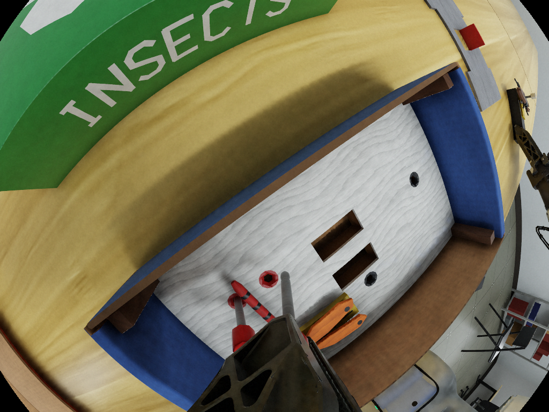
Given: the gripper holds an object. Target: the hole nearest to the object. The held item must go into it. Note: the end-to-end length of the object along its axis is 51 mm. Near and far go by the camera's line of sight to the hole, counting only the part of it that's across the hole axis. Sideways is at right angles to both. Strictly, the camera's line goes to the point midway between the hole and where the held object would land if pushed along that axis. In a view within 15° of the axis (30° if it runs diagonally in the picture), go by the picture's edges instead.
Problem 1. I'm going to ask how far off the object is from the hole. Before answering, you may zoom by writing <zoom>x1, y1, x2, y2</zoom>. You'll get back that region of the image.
<zoom>230, 230, 330, 330</zoom>
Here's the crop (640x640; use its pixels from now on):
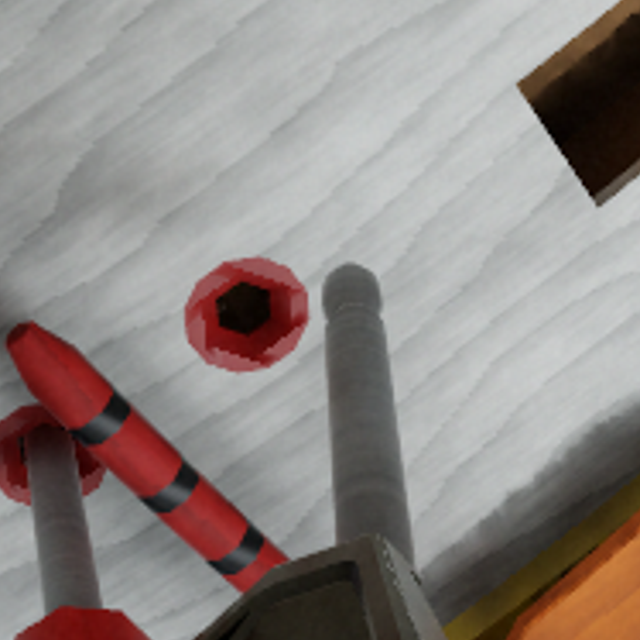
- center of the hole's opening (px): (247, 316)
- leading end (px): (349, 270)
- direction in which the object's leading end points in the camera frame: [-0.01, -0.23, 0.97]
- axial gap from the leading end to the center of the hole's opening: 13.2 mm
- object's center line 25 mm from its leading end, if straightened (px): (470, 441)
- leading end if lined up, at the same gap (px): (284, 390)
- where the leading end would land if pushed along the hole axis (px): (304, 207)

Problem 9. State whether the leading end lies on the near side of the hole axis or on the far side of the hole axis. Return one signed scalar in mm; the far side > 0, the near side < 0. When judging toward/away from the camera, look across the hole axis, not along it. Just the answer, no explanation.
-5.8

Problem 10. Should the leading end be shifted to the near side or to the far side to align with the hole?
far side

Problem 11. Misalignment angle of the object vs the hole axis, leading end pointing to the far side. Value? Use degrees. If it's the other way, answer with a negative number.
-1
